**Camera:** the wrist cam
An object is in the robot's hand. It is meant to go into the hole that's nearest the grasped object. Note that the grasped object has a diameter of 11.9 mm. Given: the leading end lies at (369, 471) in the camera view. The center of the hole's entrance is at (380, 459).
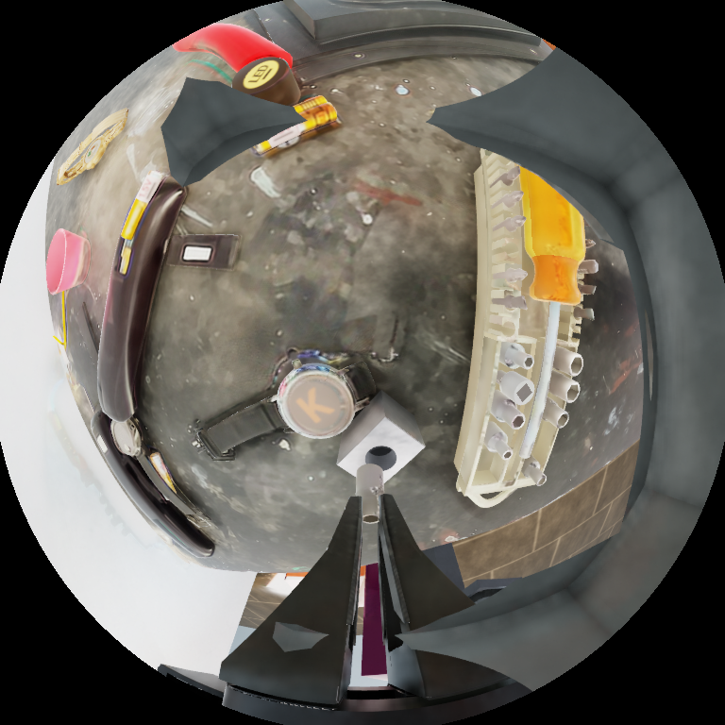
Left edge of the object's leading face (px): (356, 472)
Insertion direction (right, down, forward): [0.02, -0.24, 0.97]
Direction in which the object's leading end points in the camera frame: [0.01, -0.44, 0.90]
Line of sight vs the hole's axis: 36 degrees
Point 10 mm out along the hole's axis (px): (381, 472)
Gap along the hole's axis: 5.4 mm
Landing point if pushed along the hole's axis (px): (369, 464)

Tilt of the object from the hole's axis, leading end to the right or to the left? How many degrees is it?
0 degrees

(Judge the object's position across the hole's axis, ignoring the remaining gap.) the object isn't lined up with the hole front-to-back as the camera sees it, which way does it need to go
forward, toward the camera

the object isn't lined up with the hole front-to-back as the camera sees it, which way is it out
back, away from the camera

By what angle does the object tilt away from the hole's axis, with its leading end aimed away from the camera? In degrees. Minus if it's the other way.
-12

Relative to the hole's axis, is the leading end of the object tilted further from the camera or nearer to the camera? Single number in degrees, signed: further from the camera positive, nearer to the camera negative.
-12
